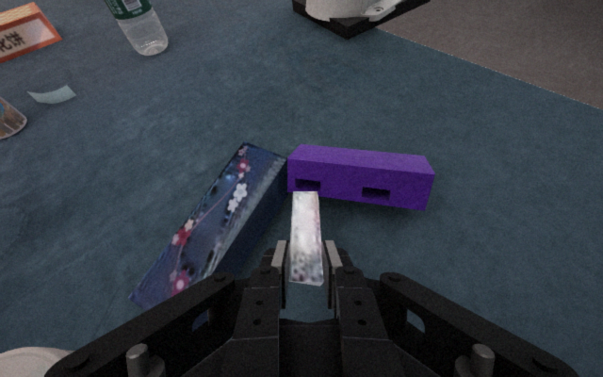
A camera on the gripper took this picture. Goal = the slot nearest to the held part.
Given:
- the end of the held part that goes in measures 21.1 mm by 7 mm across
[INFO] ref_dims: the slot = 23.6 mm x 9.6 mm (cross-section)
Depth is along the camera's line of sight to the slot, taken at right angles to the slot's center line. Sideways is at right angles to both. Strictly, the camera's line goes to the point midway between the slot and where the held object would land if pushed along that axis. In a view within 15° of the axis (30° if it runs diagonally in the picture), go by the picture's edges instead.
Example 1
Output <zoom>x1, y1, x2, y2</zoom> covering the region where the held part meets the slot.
<zoom>220, 150, 360, 290</zoom>
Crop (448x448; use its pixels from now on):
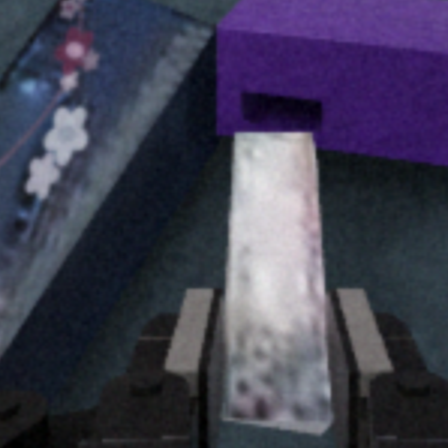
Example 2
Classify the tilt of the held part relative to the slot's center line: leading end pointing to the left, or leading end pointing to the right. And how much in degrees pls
17.6 degrees left
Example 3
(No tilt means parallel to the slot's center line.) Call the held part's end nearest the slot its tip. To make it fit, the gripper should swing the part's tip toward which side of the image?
Right
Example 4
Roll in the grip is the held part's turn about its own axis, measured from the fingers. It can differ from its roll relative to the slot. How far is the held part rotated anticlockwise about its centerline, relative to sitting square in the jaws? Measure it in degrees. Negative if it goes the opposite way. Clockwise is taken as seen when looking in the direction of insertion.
+0.8
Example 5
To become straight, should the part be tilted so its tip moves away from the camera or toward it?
It should be tilted so its tip moves away from the camera.
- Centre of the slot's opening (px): x=281, y=111
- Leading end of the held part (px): x=274, y=142
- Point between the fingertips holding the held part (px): x=274, y=352
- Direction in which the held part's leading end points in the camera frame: [0.01, -0.63, 0.78]
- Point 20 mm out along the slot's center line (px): x=264, y=143
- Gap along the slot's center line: 19.0 mm
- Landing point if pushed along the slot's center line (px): x=290, y=112
